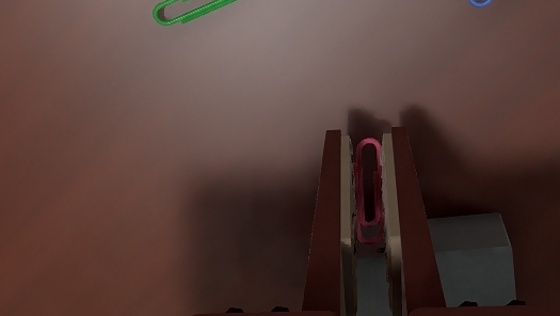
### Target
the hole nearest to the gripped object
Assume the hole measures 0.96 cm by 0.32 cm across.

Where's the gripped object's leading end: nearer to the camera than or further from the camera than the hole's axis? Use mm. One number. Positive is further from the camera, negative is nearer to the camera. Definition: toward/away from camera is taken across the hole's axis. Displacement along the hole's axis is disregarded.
2.0
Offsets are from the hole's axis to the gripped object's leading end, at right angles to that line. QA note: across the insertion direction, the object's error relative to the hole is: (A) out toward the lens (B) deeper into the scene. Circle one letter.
B
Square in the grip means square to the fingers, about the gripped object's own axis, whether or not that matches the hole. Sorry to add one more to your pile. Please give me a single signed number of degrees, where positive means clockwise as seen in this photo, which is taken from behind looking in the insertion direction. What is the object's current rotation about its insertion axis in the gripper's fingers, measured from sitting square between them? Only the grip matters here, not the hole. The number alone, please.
-17
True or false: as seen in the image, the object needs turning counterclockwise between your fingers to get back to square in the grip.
False
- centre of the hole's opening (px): (397, 248)
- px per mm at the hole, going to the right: 4.0
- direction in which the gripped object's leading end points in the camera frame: [0.07, 0.96, 0.29]
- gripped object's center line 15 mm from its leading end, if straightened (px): (364, 188)
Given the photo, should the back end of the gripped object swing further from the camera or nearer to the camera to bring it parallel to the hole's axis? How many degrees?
2 deg further
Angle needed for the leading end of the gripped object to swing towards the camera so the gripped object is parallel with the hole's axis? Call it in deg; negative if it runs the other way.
2
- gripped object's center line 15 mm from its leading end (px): (368, 188)
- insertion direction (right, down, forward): [0.14, 0.96, 0.25]
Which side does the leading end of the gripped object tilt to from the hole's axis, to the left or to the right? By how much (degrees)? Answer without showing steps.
4 deg left
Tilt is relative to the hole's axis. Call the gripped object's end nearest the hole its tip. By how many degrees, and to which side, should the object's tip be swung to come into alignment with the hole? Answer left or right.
4 degrees, right
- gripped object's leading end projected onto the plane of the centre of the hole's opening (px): (371, 248)
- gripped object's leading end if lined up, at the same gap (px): (396, 244)
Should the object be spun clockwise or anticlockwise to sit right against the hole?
clockwise
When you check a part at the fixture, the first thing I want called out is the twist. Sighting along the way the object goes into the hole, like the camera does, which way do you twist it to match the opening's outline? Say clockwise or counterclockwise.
clockwise
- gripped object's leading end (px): (371, 244)
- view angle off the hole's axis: 67 deg
